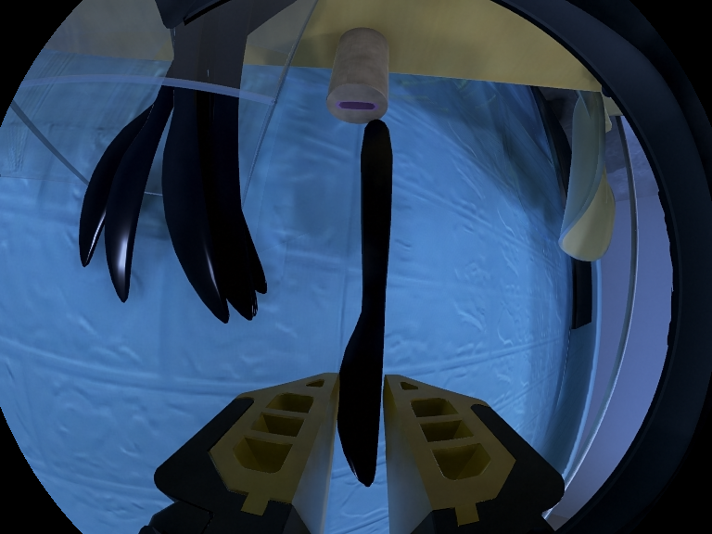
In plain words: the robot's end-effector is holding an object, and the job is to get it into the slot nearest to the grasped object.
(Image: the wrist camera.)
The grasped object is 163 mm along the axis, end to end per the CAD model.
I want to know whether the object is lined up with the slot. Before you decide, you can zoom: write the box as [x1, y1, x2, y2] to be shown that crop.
[290, 70, 460, 240]
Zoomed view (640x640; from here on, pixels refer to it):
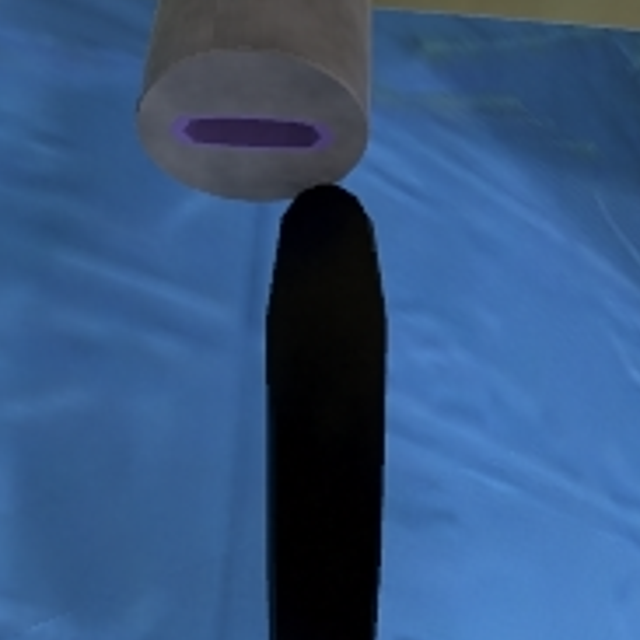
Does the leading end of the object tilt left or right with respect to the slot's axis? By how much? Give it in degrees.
0°
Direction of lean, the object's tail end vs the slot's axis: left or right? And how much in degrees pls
0°
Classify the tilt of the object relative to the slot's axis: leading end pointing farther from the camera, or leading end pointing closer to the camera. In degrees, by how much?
1° farther
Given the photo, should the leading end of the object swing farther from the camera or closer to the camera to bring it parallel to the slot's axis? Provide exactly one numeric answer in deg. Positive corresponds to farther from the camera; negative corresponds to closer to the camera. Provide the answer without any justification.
-1
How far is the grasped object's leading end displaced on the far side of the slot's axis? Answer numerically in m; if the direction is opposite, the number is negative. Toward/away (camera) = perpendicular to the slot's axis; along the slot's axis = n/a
+0.009
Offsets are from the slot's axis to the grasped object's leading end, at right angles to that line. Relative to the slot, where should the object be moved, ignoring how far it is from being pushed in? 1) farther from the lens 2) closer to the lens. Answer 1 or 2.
2
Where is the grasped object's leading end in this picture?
[328, 190]
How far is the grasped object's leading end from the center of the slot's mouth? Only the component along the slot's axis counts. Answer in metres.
0.001 m
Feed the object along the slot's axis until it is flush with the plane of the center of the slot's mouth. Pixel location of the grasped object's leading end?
[328, 183]
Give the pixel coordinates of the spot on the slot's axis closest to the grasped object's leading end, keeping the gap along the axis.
[251, 139]
